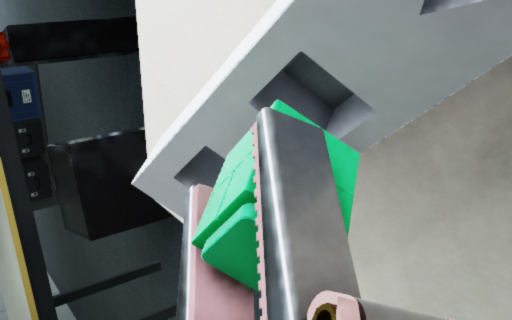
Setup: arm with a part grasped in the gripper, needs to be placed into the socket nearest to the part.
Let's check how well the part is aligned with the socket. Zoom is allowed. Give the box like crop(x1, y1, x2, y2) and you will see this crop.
crop(160, 0, 400, 240)
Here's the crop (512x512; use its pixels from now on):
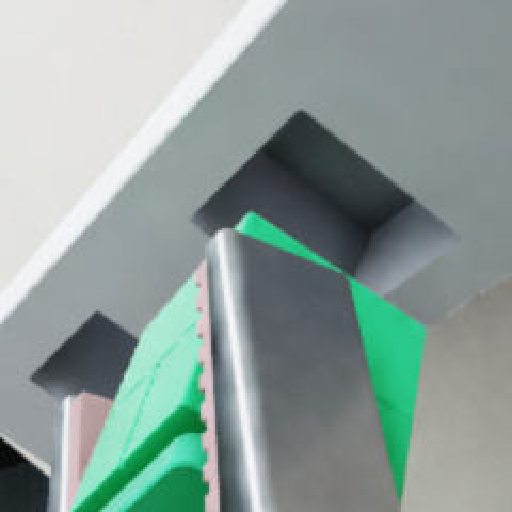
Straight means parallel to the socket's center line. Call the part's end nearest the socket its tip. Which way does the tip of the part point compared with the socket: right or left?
Left
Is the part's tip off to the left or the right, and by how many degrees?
The left, 4°
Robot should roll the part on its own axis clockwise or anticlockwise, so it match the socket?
clockwise
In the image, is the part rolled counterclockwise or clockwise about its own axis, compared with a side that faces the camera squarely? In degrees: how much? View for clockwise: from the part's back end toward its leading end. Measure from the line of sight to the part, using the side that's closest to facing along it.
Clockwise, 23 degrees
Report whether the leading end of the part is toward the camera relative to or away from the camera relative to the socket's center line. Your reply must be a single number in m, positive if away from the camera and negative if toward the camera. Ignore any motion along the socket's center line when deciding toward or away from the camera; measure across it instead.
0.003
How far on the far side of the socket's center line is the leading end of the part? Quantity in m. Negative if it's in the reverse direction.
0.003
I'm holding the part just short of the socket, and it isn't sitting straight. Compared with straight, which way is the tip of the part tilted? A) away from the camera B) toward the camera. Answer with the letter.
A
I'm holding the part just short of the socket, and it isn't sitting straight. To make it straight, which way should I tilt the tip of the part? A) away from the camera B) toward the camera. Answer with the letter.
B
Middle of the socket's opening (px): (319, 228)
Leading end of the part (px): (279, 330)
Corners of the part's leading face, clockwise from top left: (250, 209), (428, 328), (303, 433), (142, 332)
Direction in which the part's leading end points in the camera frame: [0.23, -0.67, 0.71]
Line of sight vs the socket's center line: 43 degrees
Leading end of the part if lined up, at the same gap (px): (282, 319)
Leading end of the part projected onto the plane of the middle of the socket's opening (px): (316, 239)
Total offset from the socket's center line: 0.003 m
